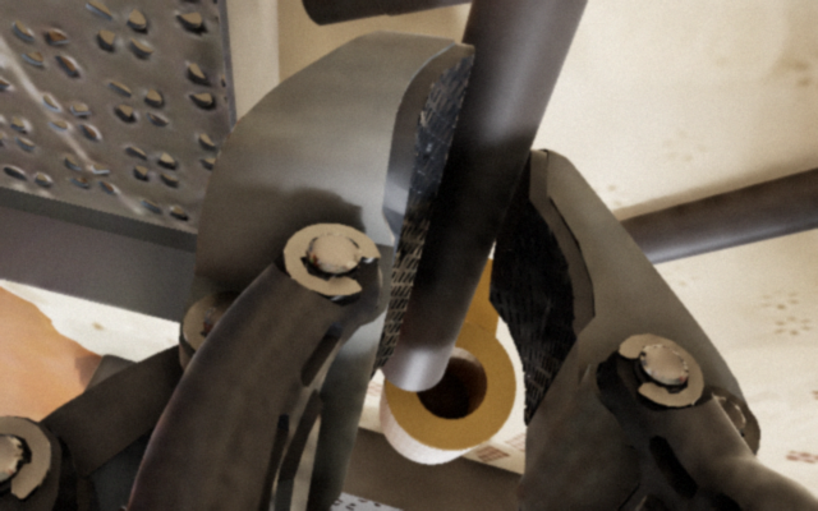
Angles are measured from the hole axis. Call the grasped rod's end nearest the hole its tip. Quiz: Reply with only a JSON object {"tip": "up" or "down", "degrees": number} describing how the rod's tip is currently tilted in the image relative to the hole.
{"tip": "down", "degrees": 22}
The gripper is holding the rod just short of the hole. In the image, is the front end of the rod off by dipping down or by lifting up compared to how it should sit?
down
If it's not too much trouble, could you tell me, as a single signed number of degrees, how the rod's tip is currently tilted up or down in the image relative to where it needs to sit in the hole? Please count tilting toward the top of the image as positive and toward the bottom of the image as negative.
-22°
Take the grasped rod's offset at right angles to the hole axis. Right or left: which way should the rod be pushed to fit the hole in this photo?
It should be pushed to the right.
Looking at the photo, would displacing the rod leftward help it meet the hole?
No
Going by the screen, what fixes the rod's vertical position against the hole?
Bring it lower
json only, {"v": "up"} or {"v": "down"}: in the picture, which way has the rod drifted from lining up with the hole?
{"v": "up"}
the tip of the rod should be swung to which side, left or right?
right
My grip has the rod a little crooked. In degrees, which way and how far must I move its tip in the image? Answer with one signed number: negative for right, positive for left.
-7°
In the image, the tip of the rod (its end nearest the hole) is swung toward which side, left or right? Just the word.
left
